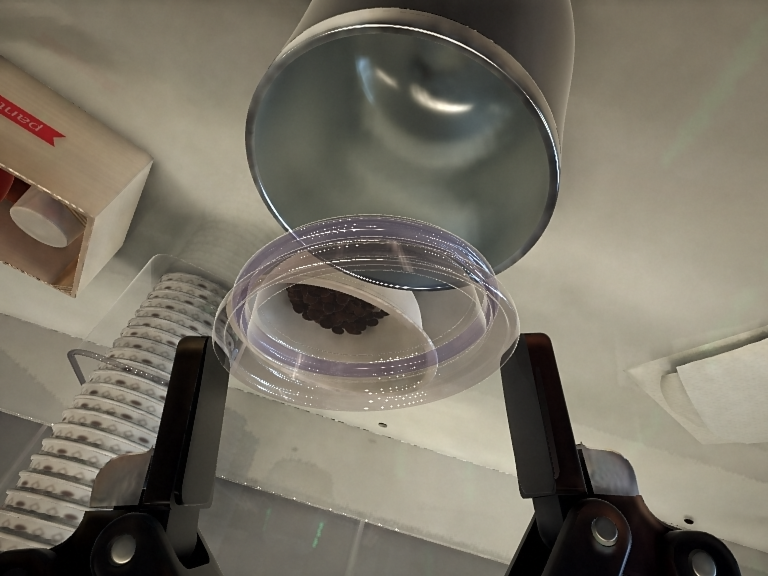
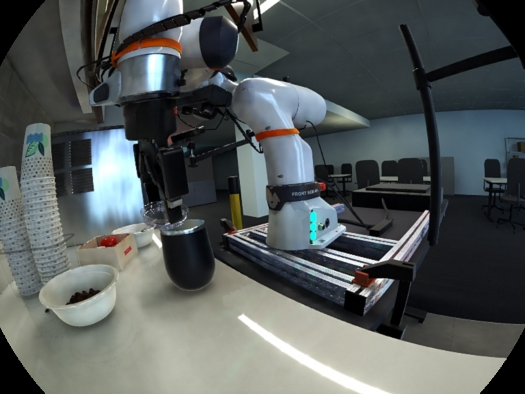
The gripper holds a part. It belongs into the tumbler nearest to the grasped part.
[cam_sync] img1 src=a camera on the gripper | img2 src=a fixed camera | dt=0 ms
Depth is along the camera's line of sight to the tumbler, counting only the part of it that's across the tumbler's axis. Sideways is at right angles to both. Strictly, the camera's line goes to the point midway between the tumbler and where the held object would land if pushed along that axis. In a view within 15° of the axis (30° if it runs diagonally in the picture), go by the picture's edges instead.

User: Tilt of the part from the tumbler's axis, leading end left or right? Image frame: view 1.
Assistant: Left
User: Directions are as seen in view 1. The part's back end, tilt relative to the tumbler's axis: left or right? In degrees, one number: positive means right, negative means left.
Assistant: 16
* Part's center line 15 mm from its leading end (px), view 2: [164, 210]
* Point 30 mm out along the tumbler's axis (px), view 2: [179, 206]
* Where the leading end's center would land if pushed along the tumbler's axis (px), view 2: [166, 228]
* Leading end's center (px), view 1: [367, 302]
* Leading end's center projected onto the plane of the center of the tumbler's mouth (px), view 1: [379, 264]
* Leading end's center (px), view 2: [164, 219]
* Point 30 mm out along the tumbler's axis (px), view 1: [361, 283]
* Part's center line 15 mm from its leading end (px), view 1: [368, 348]
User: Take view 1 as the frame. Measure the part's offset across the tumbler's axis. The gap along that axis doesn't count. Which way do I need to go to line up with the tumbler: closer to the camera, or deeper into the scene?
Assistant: Closer to the camera.
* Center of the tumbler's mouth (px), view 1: [392, 194]
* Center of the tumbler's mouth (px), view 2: [182, 224]
